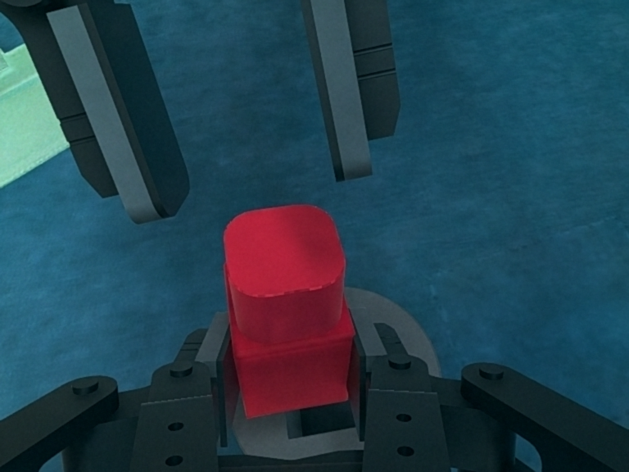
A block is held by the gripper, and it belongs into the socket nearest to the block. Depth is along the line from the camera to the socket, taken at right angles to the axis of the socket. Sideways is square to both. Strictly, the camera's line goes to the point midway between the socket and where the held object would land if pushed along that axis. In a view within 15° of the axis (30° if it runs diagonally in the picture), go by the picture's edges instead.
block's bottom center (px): [289, 364]
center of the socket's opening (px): [331, 380]
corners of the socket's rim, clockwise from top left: [279, 344], [370, 326], [390, 420], [288, 439]
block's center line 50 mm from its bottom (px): [284, 266]
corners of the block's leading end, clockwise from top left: [236, 331], [327, 316], [348, 400], [246, 420]
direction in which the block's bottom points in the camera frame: [-0.01, 0.67, 0.74]
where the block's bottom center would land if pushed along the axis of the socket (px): [300, 384]

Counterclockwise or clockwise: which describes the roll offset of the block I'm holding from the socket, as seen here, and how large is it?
Counterclockwise, 4°.

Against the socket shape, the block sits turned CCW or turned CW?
CCW

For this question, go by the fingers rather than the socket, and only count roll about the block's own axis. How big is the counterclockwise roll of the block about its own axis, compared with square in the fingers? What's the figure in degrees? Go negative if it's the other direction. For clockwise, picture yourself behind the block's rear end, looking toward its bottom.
9

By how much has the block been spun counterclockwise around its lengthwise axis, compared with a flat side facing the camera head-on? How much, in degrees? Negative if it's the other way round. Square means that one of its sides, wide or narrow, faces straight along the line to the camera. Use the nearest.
7

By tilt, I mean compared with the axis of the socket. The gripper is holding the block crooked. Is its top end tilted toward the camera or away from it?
away

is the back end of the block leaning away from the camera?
yes

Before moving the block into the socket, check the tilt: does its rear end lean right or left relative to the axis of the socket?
right
